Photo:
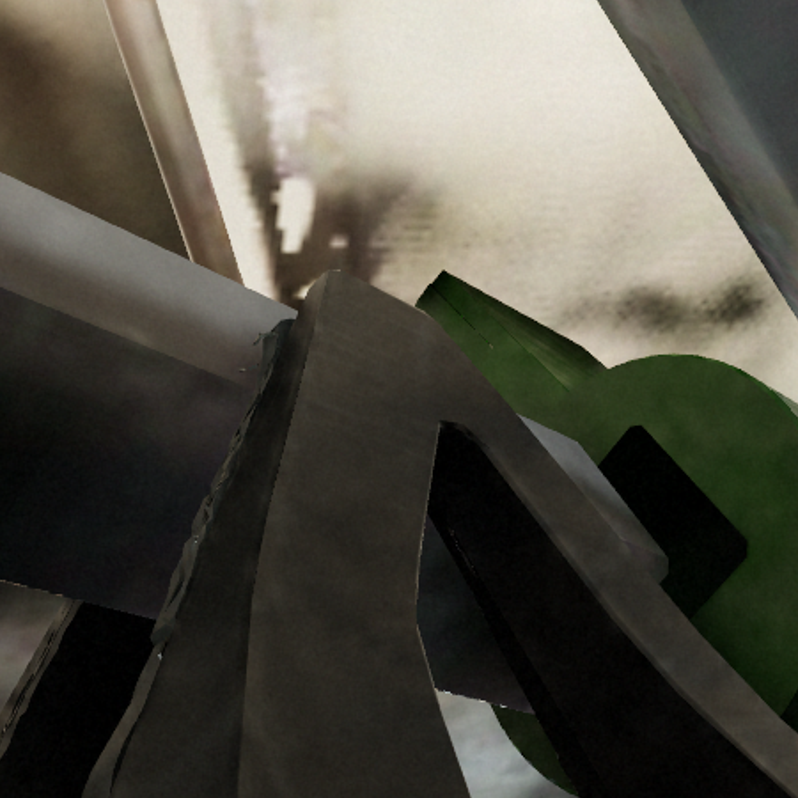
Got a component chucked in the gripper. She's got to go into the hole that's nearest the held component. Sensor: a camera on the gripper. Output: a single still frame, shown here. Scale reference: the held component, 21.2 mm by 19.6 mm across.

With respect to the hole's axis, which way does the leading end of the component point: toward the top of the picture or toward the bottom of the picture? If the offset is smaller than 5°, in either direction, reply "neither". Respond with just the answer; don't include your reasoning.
neither
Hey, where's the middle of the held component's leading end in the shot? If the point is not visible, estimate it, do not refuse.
(554,571)
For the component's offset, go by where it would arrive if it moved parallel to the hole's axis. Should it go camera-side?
Yes.
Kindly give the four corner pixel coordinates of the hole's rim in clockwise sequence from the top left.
(636,419), (754,548), (602,716), (514,567)
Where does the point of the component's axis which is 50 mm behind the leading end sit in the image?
(112,411)
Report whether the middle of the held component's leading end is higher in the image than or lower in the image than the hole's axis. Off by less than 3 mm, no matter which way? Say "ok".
Lower
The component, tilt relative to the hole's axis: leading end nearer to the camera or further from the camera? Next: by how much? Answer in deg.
Further, 1°
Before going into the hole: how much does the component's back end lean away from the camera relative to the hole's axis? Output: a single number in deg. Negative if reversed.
-1
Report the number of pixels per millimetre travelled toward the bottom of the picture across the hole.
10.0
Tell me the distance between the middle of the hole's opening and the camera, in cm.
10.5 cm
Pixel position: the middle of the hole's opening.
(620,558)
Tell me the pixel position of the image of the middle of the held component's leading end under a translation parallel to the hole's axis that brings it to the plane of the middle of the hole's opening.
(580,581)
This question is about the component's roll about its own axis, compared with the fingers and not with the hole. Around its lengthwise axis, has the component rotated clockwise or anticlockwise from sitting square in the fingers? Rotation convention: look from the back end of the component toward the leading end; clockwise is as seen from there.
Anticlockwise
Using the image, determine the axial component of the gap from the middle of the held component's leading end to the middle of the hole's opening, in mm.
4 mm
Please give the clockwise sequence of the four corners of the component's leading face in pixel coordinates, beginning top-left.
(573,436), (674,566), (532,721), (457,575)
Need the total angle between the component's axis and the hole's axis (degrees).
1°
